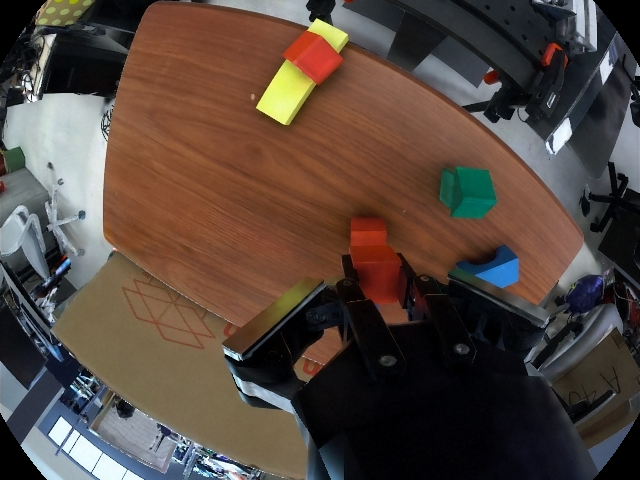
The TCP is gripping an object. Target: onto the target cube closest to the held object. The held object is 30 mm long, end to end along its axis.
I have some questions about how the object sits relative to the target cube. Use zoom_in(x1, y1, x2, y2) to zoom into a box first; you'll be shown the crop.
zoom_in(310, 210, 420, 320)
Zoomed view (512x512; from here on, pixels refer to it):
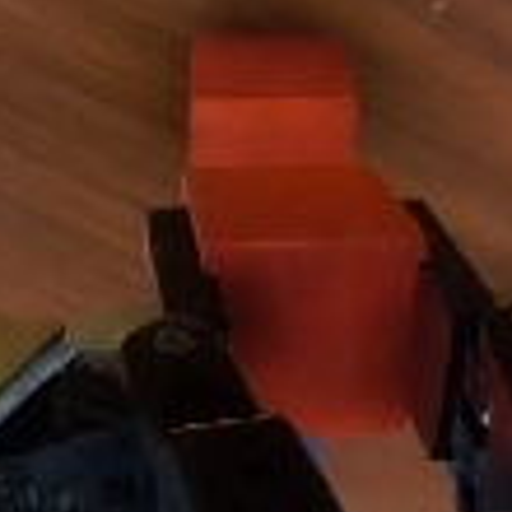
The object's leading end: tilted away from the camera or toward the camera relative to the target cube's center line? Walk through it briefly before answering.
Leading end at [274, 254]
30 mm back along its center line: [313, 341]
If it were straight, that would be at [280, 371]
The difference has a component of 24.7 px toward the camera
At about 6.21 px/mm, that's 24.7 / 6.21 = 4.0 mm
Its rear end leans asin(4.0 / 30) = 8° that way, so its leading end points away from the camera
=> away
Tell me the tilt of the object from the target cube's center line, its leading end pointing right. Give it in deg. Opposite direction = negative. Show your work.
Leading end at [274, 254]
30 mm back along its center line: [313, 341]
If it were straight, that would be at [280, 371]
The difference has a component of 34.0 px right
At about 7.66 px/mm, that's 34.0 / 7.66 = 4.4 mm
Its rear end leans asin(4.4 / 30) = 8° that way, so its leading end points left
=> -8
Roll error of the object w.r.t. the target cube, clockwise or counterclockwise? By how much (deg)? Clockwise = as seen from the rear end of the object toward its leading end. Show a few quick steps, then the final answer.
Across its leading end, its midline runs from [179, 256] to [365, 251]
Matched to the target cube, that would run from [179, 256] to [365, 251]
So it's rolled about 0°
=> 0°
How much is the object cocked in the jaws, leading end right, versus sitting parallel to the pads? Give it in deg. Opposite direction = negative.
0
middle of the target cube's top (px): [270, 174]
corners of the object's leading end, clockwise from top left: [181, 166], [372, 162], [358, 334], [177, 341]
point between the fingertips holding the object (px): [282, 263]
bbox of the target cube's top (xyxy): [185, 93, 358, 250]
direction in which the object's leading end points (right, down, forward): [0.01, -0.29, 0.96]
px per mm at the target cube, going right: 5.7
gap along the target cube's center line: 28.1 mm
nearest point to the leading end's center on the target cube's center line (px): [275, 258]
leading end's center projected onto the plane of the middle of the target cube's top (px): [268, 171]
